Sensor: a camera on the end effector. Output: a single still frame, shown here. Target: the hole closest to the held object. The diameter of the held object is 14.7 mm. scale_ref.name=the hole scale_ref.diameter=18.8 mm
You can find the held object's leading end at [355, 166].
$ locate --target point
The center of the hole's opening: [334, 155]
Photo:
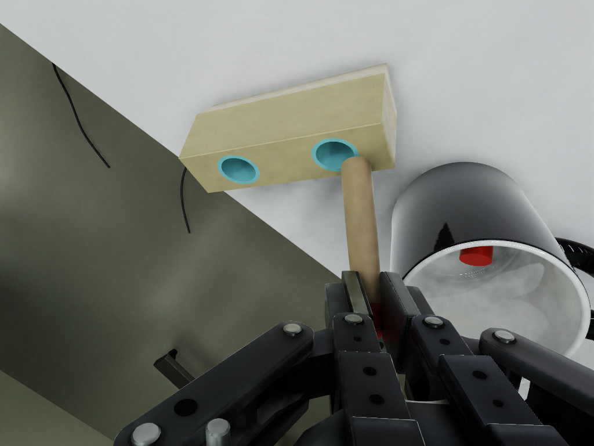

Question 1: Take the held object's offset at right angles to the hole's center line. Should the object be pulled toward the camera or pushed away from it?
pulled

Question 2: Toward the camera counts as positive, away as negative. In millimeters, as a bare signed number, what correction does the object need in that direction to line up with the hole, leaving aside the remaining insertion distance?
4

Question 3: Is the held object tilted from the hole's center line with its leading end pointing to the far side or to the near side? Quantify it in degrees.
far side, 1 deg

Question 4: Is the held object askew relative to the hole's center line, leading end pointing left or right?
left
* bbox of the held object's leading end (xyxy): [340, 156, 370, 176]
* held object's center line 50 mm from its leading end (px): [363, 255]
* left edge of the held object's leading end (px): [340, 166]
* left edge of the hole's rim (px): [315, 153]
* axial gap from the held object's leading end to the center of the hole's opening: 2 mm
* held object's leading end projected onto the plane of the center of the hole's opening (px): [356, 164]
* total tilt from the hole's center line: 8 deg
